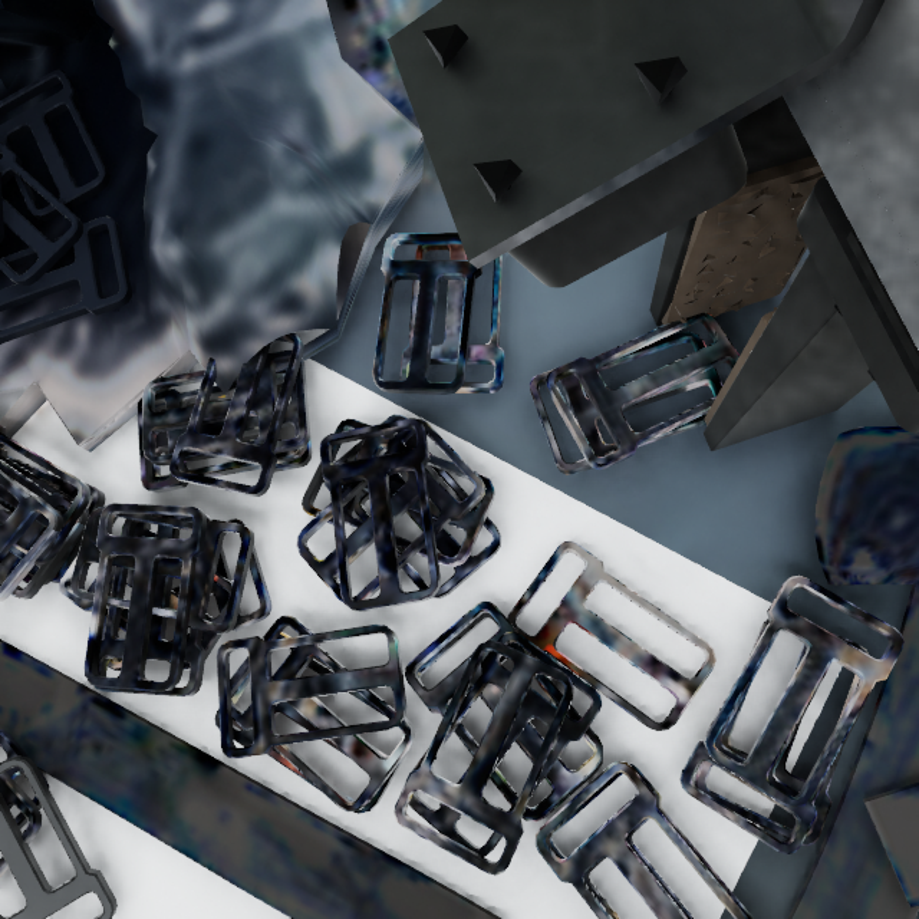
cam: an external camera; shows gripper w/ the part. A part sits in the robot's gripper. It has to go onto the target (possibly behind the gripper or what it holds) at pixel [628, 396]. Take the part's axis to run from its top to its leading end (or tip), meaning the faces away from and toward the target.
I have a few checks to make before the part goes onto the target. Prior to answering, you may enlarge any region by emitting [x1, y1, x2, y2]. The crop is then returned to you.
[480, 220, 870, 610]
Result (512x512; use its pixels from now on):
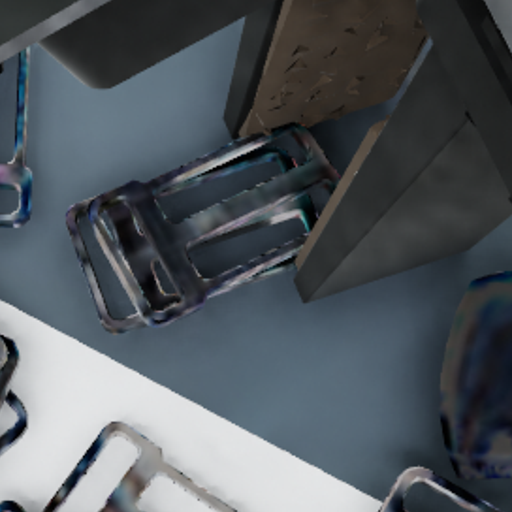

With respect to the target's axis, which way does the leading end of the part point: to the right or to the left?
left

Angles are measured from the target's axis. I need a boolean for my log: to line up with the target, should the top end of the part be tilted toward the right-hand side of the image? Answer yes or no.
no

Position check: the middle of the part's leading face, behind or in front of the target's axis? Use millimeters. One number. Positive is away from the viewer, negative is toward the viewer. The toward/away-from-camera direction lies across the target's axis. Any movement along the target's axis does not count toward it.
1.7

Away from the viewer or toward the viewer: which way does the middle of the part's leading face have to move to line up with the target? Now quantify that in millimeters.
1.7 mm toward

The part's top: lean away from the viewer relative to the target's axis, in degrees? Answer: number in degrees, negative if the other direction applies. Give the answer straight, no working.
2

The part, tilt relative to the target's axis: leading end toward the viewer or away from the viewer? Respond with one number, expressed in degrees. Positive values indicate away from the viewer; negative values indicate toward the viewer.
-2

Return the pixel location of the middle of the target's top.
(195, 232)

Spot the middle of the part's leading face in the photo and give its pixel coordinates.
(221, 219)

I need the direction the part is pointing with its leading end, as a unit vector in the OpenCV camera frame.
[0.07, 0.30, 0.95]

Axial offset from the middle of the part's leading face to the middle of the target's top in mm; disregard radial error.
2.0 mm

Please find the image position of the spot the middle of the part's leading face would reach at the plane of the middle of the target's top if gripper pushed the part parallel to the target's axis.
(221, 224)
